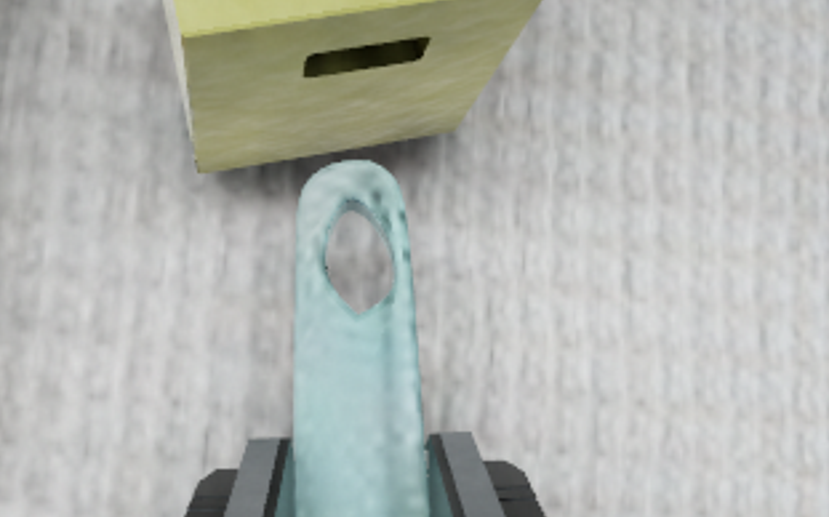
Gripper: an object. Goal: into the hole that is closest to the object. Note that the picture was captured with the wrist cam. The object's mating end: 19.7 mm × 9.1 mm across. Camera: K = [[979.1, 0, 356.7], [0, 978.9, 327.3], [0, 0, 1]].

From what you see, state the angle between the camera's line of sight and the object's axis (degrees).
70
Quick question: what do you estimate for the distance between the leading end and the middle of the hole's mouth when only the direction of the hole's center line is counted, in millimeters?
13.7
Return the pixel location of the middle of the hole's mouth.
[365, 57]
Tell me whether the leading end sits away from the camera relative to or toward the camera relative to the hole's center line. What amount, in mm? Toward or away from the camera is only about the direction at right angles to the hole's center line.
12.3 mm away
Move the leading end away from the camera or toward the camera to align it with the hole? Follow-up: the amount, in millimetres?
12.3 mm toward
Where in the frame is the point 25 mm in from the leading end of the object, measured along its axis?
[356, 307]
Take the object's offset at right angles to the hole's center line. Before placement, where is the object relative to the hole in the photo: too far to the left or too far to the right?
It's too far to the left.
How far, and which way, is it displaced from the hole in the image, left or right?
6.3 mm left
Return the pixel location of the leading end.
[351, 166]
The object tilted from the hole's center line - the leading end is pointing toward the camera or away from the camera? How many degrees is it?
5° away
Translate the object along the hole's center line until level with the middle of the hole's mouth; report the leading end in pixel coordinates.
[335, 91]
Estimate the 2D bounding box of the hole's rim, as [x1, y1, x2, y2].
[301, 35, 432, 79]
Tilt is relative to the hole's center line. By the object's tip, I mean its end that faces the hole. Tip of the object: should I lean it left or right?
Left.
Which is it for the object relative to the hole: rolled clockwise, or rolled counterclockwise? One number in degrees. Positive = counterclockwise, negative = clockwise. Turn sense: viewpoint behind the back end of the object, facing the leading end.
+7
